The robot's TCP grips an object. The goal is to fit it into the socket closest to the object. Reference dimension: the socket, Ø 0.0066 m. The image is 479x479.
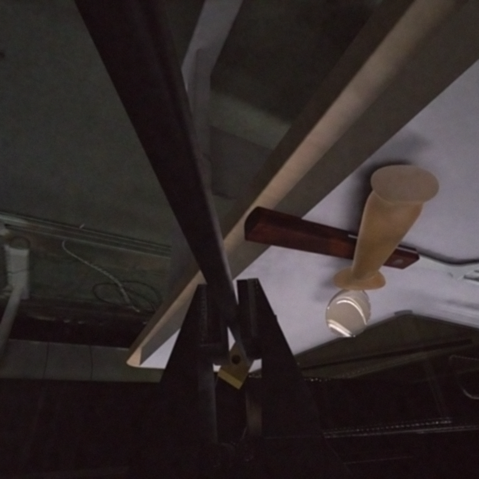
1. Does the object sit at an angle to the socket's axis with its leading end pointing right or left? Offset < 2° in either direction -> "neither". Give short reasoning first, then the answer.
Leading end at (248, 363)
50 mm back along its center line: (244, 351)
If it were straight, that would be at (260, 342)
The difference has a component of 16.0 px left
At about 1.8 px/mm, that's 16.0 / 1.8 = 8.9 mm
Its tail end leans asin(8.9 / 50) = 10° that way, so its leading end points right
Final answer: Right
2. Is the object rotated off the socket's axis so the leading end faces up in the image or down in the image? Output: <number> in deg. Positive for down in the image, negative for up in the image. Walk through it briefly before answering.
Leading end at (248, 363)
50 mm back along its center line: (244, 351)
If it were straight, that would be at (260, 342)
The difference has a component of 9.1 px down in the image
At about 1.85 px/mm, that's 9.1 / 1.85 = 4.9 mm
Its tail end leans asin(4.9 / 50) = 6° that way, so its leading end points up in the image
Final answer: -6
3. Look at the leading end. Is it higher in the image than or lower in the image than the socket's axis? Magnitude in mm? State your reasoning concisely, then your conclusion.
Leading end at (248, 363), socket at (236, 359)
Gap along the axis ≈ 1.6 mm
Pushed straight in, it lands at (248, 364)
Its miss has a component of 4.5 px down in the image
Scale that way ≈ 1.51 px/mm
Offset = 4.5 / 1.51 = 3.0 mm
Final answer: 3.0 mm lower
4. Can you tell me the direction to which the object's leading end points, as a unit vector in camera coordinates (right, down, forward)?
[0.07, 0.48, 0.87]
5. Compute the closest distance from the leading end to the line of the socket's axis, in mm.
9.1
